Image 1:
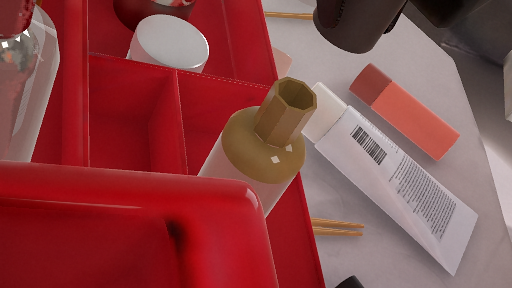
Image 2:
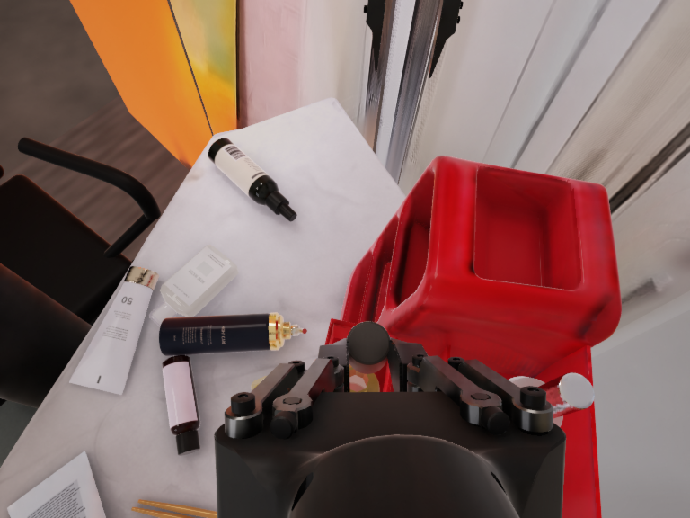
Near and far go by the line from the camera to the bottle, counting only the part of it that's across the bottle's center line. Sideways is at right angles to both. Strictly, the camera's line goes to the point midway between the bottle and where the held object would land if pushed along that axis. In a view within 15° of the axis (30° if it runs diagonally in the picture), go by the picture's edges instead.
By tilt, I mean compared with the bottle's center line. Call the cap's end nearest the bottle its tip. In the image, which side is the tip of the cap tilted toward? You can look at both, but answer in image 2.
Right
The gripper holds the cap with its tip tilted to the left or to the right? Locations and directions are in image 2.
The tip is tilted to the right.
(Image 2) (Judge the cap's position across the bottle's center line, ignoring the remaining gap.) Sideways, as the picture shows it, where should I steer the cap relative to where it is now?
Further left
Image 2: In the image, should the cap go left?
Yes
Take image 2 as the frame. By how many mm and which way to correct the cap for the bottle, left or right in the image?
3.6 mm left
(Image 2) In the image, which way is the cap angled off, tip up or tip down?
Tip up
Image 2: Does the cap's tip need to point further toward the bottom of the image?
Yes
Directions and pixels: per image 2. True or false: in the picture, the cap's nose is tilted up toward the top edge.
True
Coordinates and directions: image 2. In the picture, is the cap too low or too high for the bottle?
It's too high in the picture.
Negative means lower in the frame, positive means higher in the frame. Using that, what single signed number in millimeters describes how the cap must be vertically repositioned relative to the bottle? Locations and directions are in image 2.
-6.0 mm
